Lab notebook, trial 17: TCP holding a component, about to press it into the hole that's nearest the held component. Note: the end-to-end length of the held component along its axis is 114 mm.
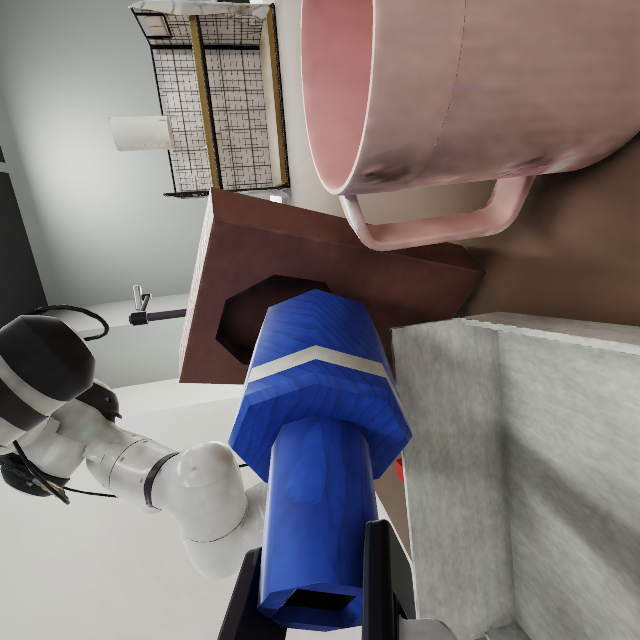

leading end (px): [318, 341]
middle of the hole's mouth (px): [281, 326]
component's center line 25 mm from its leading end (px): [318, 376]
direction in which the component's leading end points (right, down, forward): [-0.02, -0.59, 0.81]
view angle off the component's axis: 40 degrees
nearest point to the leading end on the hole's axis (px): [285, 343]
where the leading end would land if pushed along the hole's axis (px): [312, 324]
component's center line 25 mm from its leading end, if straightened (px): [330, 380]
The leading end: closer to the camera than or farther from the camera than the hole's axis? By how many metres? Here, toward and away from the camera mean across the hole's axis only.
0.0055 m farther
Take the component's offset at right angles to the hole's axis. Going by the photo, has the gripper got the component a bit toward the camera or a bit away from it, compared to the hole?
A bit away from the camera, 5.5 mm.
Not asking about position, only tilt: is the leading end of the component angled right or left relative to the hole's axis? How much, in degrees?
11 degrees right
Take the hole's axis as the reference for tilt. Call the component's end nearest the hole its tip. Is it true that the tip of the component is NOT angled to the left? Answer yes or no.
yes
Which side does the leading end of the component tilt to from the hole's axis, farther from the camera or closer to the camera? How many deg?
11 degrees farther
